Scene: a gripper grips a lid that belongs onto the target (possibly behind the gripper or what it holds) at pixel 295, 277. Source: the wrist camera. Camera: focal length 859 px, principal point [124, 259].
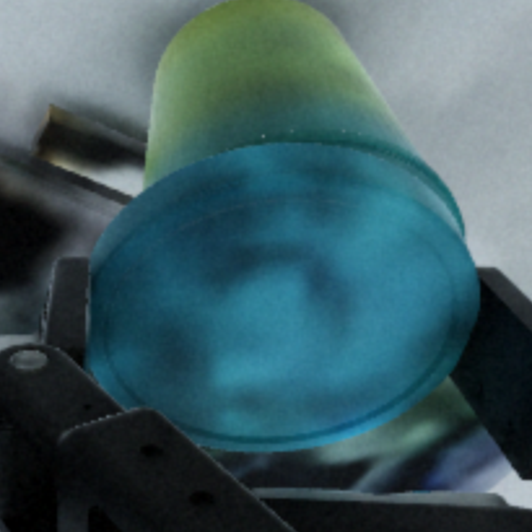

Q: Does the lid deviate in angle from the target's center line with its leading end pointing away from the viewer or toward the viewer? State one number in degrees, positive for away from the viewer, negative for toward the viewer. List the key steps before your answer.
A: If it were straight, the lid would be seen about 46° from end-on
It's seen about 45° from end-on
Its tail end leans 46 - 45 = 1° toward the viewer, so its leading end points away from the viewer
Answer: 1

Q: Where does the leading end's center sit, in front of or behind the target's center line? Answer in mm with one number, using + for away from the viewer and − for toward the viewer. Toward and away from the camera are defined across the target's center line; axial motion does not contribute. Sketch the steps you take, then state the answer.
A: Leading end at [271, 299], target at [295, 277]
Gap along the axis ≈ 8.0 mm
Pushed straight on, it lands at [265, 270]
Its miss has a component of 12.4 px toward the viewer
Scale that way ≈ 3.62 px/mm
Offset = 12.4 / 3.62 = 3.4 mm
Answer: -3.4

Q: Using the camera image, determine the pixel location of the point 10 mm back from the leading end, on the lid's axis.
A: [277, 337]

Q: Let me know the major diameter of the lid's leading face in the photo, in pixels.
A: 386

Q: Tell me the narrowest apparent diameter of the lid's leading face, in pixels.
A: 271

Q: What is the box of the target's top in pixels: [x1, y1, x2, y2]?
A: [128, 138, 464, 384]

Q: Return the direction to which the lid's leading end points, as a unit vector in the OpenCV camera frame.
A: [0.01, -0.66, 0.75]
